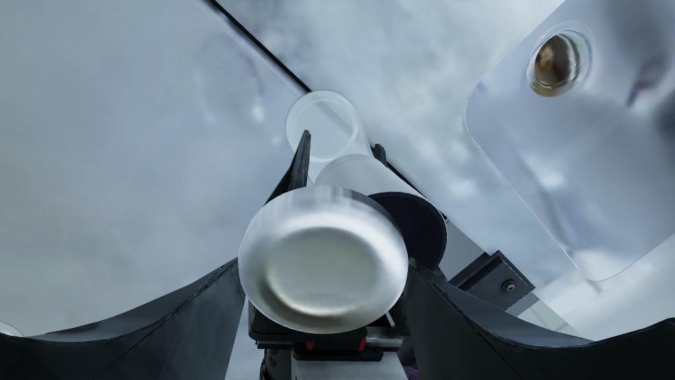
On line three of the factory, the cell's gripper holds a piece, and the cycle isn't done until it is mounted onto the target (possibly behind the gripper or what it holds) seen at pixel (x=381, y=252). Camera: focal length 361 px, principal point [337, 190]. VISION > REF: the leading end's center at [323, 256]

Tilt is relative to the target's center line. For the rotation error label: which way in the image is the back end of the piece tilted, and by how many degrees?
Left, 10.0°

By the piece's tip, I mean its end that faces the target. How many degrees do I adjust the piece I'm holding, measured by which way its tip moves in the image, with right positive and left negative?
-10.0°

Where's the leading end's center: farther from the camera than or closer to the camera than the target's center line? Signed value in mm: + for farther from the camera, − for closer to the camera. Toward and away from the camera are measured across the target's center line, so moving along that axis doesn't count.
-15

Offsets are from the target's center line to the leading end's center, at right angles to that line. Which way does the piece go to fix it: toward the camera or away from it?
Away from the camera, 15 mm.

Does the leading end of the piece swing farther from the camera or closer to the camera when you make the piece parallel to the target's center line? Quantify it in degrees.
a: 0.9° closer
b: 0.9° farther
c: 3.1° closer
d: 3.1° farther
c

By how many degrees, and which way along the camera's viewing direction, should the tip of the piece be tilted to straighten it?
3.1° toward the camera

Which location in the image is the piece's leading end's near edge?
[297, 188]

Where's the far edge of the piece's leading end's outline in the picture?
[345, 311]

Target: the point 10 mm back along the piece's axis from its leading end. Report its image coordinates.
[323, 273]

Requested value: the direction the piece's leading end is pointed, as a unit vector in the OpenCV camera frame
[0.00, -0.48, 0.88]

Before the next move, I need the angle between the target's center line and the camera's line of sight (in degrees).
42.0

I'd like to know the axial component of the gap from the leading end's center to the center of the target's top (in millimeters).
7

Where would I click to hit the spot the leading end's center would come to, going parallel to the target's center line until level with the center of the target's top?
[321, 245]

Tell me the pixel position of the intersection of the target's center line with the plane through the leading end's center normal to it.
[386, 263]

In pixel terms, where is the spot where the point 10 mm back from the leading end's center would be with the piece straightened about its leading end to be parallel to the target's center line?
[327, 273]

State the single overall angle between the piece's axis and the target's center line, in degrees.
10.5
